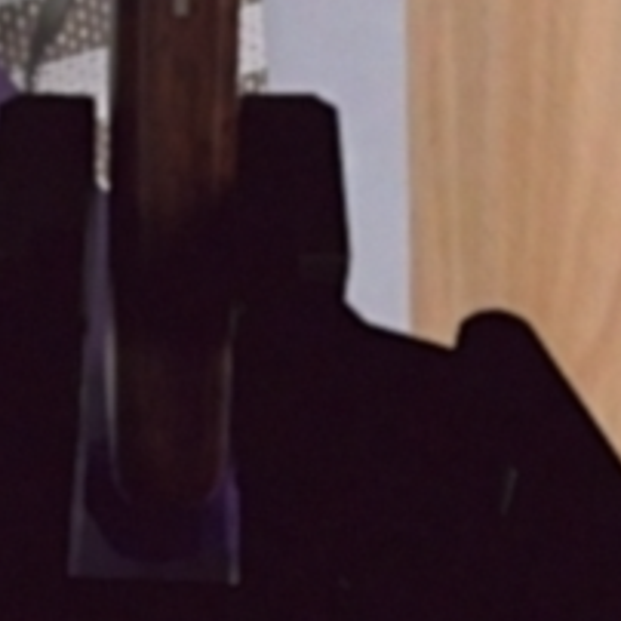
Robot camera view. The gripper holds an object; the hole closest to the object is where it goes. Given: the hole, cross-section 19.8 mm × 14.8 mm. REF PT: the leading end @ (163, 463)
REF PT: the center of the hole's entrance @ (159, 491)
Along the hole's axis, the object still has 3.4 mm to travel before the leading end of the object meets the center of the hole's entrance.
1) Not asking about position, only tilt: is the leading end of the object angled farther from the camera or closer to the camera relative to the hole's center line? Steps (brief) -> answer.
If it were straight, the object would be seen about 55° from end-on
It's seen about 44° from end-on
Its tail end leans 55 - 44 = 11° closer to the camera, so its leading end points farther from the camera
So: farther

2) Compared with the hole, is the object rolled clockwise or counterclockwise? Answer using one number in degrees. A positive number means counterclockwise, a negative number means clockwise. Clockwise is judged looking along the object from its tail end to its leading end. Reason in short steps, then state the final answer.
Across its leading end, its midline runs from (117, 465) to (209, 462)
Matched to the hole, that would run from (120, 475) to (206, 451)
So it's rolled about 19° clockwise
So: -19

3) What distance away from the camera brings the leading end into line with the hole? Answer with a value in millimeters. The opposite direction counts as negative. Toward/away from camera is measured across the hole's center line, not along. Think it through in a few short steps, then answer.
Leading end at (163, 463), hole at (159, 491)
Gap along the axis ≈ 3.4 mm
Pushed straight in, it lands at (162, 493)
Its miss has a component of 2.2 px closer to the camera
Scale that way ≈ 6.38 px/mm
Offset = 2.2 / 6.38 = 0.3 mm
So: 0.3

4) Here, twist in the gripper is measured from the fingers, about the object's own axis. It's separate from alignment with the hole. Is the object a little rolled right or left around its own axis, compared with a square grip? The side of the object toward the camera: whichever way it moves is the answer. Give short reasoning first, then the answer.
Across its leading end, its midline runs from (117, 465) to (209, 462)
Square in the fingers, that would run from (117, 461) to (210, 465)
So it's rolled about 5° right
So: right

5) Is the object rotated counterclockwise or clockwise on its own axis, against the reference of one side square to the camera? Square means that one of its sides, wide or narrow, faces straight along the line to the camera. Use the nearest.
counterclockwise

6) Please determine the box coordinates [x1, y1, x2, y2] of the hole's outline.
[61, 426, 260, 563]

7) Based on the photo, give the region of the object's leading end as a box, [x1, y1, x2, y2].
[115, 409, 213, 520]

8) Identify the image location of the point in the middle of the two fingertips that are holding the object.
(166, 131)

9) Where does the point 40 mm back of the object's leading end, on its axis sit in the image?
(172, 114)

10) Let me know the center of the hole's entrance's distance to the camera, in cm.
19.5 cm

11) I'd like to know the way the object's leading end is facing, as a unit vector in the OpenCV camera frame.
[0.02, 0.80, 0.60]

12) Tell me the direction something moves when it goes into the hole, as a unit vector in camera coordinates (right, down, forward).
[0.00, 0.89, 0.45]
